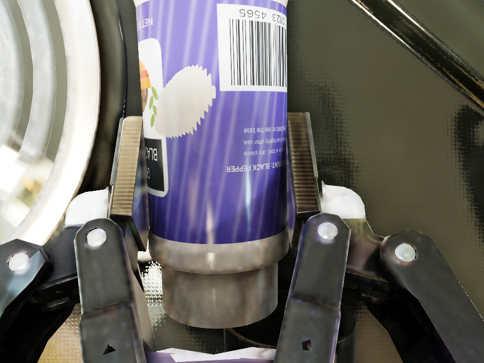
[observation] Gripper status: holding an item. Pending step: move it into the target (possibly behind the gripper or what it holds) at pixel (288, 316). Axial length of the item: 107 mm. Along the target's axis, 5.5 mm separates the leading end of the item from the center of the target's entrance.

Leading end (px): (220, 302)
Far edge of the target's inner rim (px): (284, 292)
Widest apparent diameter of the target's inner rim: 123 px
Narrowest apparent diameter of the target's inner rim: 55 px
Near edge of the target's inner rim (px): (294, 348)
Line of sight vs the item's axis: 66.0 degrees
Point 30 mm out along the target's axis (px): (287, 229)
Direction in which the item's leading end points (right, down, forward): [0.02, 0.98, 0.18]
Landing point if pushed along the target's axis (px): (221, 317)
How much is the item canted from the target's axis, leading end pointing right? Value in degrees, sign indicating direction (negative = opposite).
-0.5
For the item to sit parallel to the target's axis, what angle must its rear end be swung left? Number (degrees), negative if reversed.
0.5
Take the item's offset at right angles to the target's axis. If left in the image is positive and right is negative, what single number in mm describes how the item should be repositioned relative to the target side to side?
-22.7 mm
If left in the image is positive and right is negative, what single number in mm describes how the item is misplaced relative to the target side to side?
+22.7 mm
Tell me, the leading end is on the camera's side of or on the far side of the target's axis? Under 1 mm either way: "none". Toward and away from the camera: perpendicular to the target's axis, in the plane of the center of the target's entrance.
none
